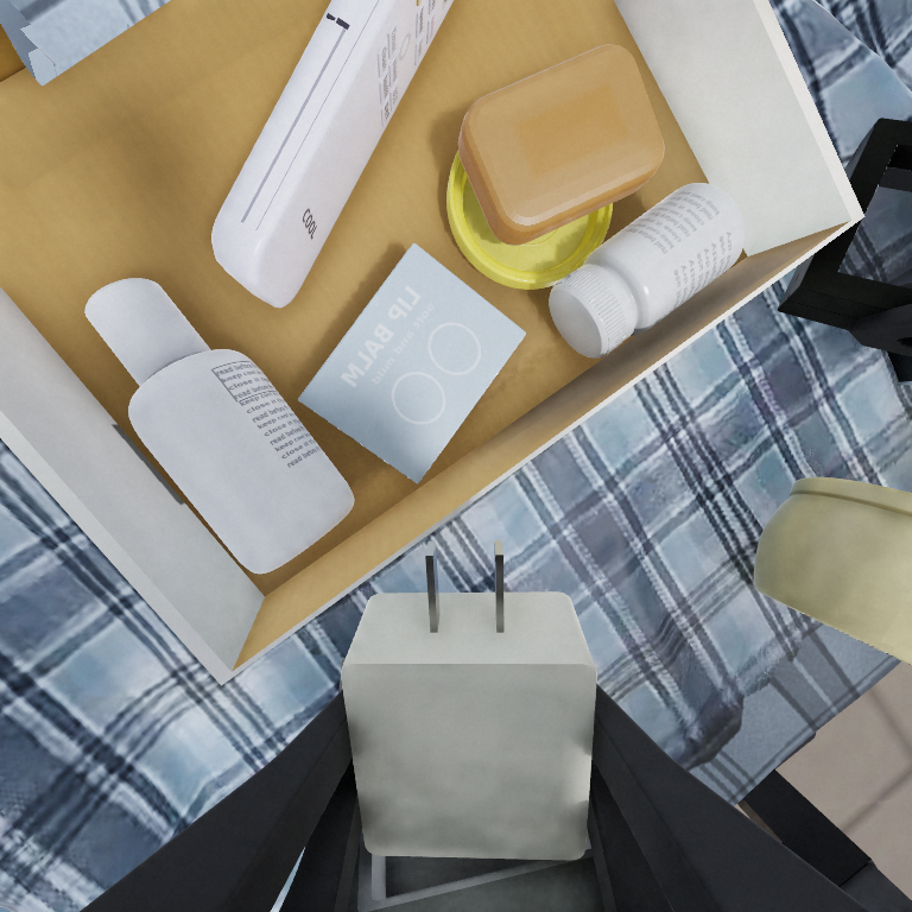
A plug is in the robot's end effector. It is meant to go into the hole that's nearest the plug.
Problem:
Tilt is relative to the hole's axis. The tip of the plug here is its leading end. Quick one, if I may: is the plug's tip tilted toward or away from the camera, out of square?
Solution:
Toward
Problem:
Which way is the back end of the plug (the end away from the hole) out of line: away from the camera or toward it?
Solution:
Away from the camera
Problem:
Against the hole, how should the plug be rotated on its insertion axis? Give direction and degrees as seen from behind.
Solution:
Anticlockwise 11.2°
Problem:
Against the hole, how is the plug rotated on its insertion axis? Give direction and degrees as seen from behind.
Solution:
Clockwise 11.2°
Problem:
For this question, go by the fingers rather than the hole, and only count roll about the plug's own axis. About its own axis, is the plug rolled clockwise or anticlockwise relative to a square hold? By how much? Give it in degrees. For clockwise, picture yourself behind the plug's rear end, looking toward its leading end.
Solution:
clockwise, 0.9°
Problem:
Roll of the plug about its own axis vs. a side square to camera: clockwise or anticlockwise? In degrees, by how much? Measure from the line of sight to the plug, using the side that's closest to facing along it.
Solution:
clockwise, 2.5°
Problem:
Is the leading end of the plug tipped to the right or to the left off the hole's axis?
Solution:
left
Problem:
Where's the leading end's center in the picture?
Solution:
(474, 804)
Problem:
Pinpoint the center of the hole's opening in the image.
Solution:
(475, 808)
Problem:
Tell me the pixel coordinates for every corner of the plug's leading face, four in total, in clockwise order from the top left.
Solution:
(387, 758), (562, 760), (583, 863), (367, 857)
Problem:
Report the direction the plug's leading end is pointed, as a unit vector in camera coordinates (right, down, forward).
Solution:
[0.04, 0.96, 0.28]
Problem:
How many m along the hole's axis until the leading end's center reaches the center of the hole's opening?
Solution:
0.0022 m
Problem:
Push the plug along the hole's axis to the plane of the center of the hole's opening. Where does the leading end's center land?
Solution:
(474, 810)
